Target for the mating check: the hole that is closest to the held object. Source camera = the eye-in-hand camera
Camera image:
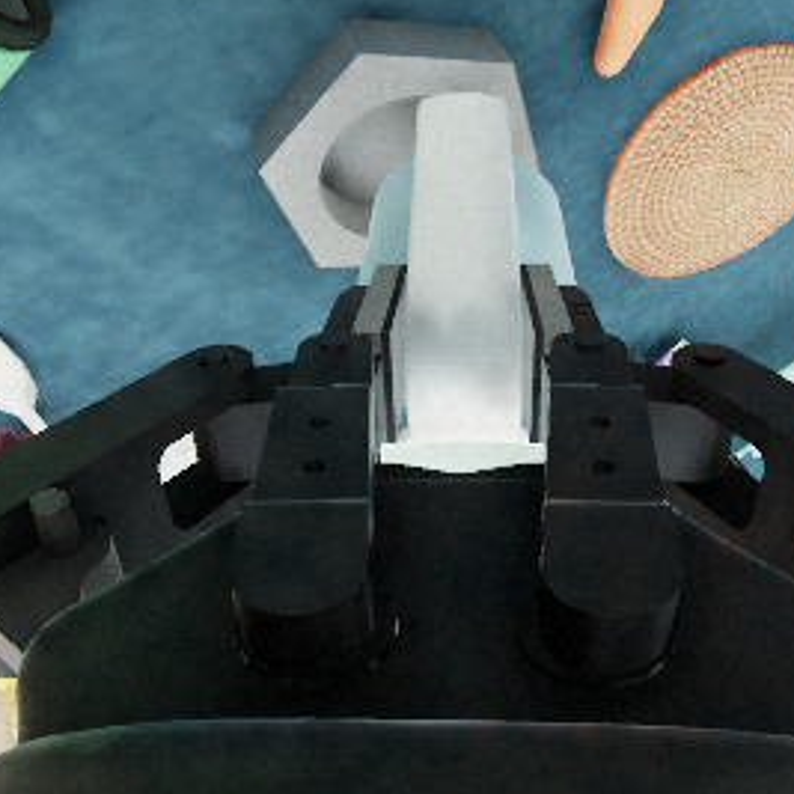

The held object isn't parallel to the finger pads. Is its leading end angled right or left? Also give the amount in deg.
right, 0.1°

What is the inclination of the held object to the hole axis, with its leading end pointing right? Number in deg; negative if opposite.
18.8

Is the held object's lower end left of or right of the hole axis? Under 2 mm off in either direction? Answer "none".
right

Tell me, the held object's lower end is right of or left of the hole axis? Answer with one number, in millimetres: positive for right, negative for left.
13

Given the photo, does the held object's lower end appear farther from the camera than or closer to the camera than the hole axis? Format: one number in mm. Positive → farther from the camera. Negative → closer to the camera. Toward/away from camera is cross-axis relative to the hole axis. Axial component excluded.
4

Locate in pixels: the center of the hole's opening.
[409, 173]

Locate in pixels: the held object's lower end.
[466, 210]

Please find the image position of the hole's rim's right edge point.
[493, 135]

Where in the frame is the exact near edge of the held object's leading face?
[439, 145]

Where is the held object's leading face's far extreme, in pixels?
[488, 264]

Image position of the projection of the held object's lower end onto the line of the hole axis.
[428, 218]

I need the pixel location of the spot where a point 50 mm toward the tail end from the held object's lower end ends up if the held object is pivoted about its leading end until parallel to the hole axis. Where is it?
[517, 318]

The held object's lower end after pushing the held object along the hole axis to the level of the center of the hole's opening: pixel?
[444, 166]
